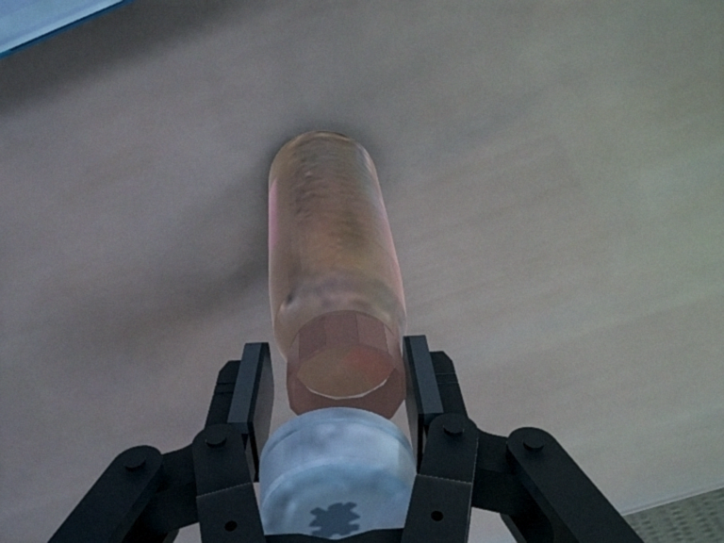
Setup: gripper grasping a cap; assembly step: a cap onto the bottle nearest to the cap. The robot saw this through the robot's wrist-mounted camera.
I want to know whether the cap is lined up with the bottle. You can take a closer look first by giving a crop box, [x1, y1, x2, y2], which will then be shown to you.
[160, 223, 480, 543]
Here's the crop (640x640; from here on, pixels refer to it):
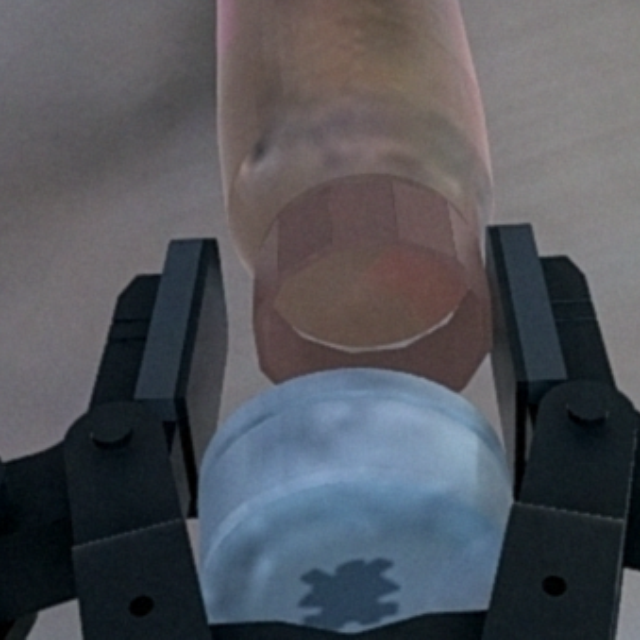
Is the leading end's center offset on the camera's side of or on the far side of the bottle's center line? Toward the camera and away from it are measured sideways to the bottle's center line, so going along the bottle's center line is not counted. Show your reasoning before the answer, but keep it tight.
Leading end at x=354, y=482, bottle at x=374, y=335
Gap along the axis ≈ 20.6 mm
Pushed straight on, it lands at x=350, y=374
Its miss has a component of 37.7 px away from the camera
Scale that way ≈ 5.22 px/mm
Offset = 37.7 / 5.22 = 7.2 mm
=> far side
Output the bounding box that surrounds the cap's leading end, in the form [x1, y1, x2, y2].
[200, 367, 507, 584]
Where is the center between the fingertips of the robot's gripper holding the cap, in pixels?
x=354, y=298
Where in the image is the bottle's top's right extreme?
x=495, y=328
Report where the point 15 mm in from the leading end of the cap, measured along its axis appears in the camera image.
x=357, y=577
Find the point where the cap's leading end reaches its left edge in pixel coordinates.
x=199, y=491
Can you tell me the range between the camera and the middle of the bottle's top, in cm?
18.5 cm
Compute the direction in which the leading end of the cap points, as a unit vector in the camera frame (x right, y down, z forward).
[-0.06, -0.51, 0.86]
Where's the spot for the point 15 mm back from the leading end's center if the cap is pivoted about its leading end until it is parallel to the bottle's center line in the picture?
x=358, y=576
